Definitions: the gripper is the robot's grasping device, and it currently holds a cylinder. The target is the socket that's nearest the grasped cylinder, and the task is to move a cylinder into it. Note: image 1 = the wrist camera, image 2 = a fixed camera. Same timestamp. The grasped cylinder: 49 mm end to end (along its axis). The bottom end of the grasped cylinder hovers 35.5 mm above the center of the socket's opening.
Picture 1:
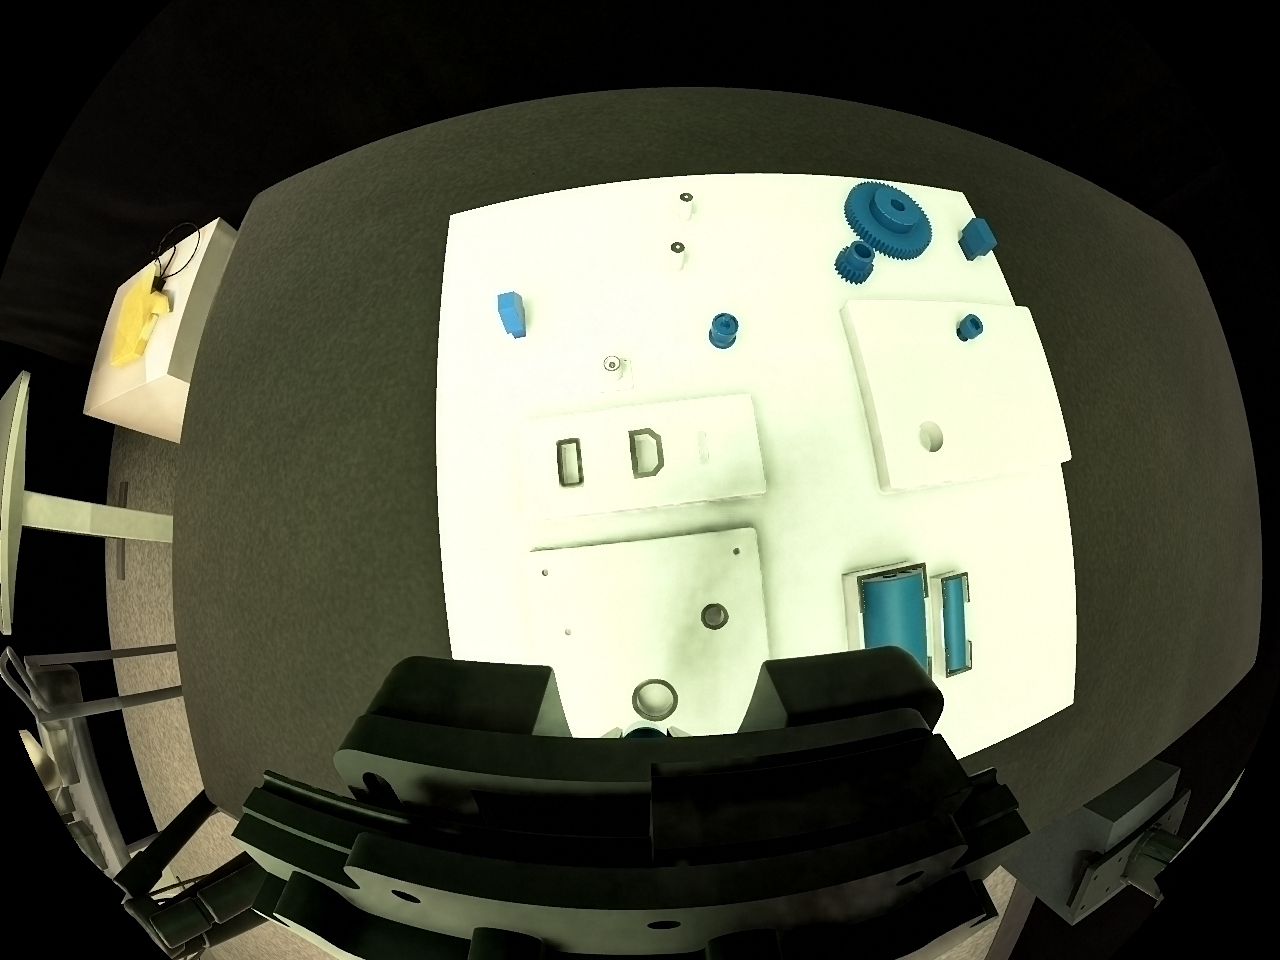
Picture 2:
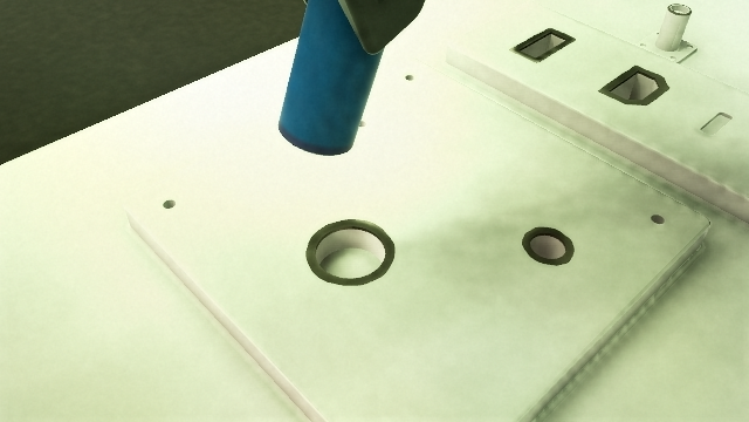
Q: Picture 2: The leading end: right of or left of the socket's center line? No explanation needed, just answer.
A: Left
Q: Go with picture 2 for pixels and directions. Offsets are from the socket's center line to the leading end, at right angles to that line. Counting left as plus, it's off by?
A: 6.6 mm
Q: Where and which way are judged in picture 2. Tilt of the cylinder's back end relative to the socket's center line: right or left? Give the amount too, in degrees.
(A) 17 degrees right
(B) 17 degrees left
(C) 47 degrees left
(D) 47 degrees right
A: A
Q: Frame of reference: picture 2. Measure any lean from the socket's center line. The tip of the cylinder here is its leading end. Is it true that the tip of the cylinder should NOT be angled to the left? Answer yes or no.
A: yes
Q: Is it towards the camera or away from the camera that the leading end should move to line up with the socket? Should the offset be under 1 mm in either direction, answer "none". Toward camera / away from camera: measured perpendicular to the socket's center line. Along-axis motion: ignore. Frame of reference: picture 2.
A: none
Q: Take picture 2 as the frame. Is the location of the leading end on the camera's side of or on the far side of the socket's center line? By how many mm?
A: Far side, 0.5 mm
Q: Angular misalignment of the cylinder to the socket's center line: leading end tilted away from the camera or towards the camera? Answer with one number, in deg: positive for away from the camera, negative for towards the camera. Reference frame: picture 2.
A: -8
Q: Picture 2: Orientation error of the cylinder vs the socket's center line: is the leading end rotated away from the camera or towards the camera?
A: Towards
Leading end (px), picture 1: [643, 739]
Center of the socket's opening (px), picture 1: [655, 700]
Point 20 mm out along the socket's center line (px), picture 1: [654, 714]
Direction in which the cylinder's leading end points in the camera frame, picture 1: [-0.01, 0.46, 0.89]
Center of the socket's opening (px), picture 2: [350, 251]
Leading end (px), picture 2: [315, 135]
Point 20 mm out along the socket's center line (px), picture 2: [349, 191]
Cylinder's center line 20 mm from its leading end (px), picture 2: [340, 46]
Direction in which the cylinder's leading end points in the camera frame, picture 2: [-0.29, 0.78, 0.55]
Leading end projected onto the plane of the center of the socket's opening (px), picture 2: [323, 251]
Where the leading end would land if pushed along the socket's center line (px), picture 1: [646, 710]
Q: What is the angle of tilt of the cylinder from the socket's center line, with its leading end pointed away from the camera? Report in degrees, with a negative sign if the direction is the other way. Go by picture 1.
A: 18
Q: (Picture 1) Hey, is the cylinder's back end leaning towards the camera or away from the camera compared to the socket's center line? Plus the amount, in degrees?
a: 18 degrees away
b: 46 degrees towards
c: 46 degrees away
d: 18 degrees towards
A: d
